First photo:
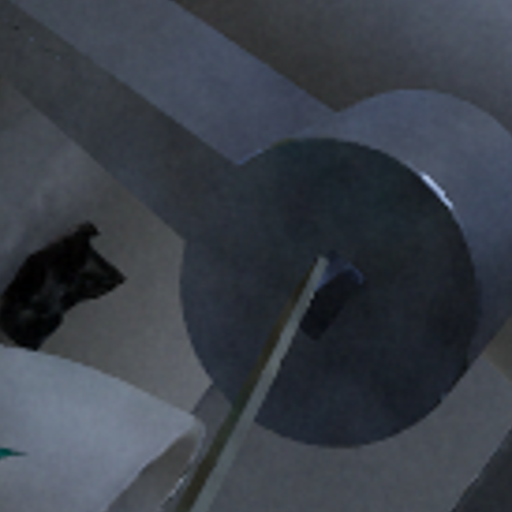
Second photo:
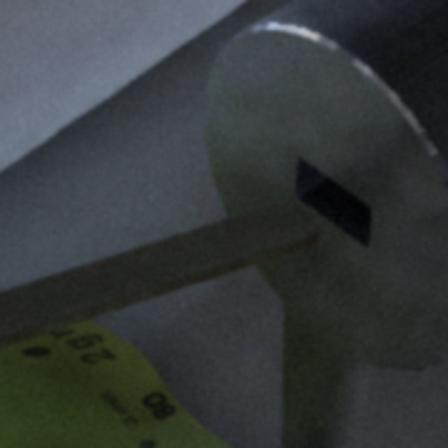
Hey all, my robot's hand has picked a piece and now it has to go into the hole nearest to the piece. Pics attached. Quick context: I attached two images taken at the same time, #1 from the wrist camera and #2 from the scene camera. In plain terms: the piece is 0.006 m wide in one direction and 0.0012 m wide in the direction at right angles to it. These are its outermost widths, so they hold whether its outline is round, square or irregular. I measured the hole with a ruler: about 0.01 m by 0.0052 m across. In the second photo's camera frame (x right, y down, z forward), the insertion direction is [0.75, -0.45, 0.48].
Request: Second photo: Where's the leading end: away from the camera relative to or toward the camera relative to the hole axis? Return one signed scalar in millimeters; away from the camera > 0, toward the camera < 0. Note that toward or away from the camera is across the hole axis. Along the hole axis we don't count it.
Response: 3.0

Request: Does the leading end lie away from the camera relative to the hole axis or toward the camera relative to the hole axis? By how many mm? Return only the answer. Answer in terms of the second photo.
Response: away, 3.0 mm

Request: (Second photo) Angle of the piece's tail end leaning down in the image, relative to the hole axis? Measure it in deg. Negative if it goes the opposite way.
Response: -10.7

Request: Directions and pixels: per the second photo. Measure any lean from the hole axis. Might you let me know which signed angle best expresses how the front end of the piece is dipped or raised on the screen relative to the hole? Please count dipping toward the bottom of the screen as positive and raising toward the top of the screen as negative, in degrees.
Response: +10.7°

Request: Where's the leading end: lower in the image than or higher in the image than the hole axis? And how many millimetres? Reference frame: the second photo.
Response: lower, 0.1 mm

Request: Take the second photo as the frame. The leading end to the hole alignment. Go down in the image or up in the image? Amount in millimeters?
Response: up, 0.1 mm

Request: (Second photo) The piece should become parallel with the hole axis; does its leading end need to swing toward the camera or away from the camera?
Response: toward

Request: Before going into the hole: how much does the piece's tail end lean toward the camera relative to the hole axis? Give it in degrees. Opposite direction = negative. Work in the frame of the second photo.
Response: 5.3
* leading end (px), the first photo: [311, 274]
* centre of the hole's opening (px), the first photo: [324, 296]
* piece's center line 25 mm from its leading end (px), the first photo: [276, 344]
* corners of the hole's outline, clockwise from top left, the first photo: [331, 248], [366, 276], [316, 342], [282, 315]
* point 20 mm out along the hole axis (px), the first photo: [260, 344]
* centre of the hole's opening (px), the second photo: [333, 201]
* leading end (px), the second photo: [307, 219]
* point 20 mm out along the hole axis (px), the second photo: [177, 297]
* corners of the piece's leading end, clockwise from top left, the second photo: [289, 197], [327, 231], [325, 241], [286, 208]
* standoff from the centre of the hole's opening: 1.6 mm
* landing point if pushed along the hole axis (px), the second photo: [319, 212]
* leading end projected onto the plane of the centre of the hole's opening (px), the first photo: [315, 271]

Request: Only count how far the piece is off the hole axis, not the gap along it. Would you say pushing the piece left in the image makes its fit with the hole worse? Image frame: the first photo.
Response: Yes
